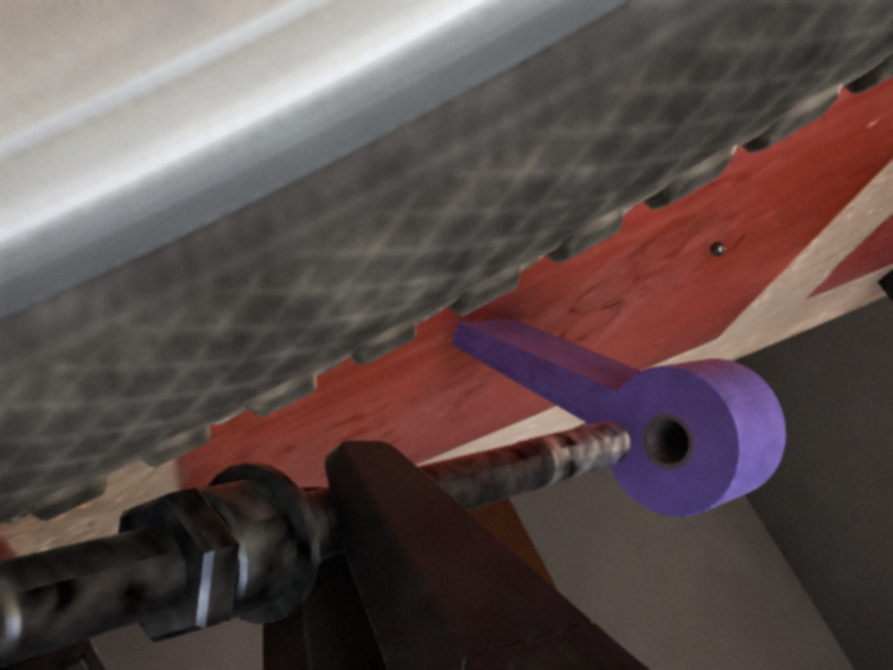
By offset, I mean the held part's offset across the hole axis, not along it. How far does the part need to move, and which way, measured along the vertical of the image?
3.1 mm toward the bottom
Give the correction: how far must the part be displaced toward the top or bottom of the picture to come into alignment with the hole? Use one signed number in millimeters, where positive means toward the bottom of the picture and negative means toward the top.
+3.1 mm
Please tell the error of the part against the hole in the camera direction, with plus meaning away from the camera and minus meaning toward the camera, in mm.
+3.8 mm
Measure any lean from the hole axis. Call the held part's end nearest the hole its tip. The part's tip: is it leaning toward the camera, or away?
away
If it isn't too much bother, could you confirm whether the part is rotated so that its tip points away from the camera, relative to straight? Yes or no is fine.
Yes
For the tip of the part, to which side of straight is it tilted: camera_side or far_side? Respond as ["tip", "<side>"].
["tip", "far_side"]
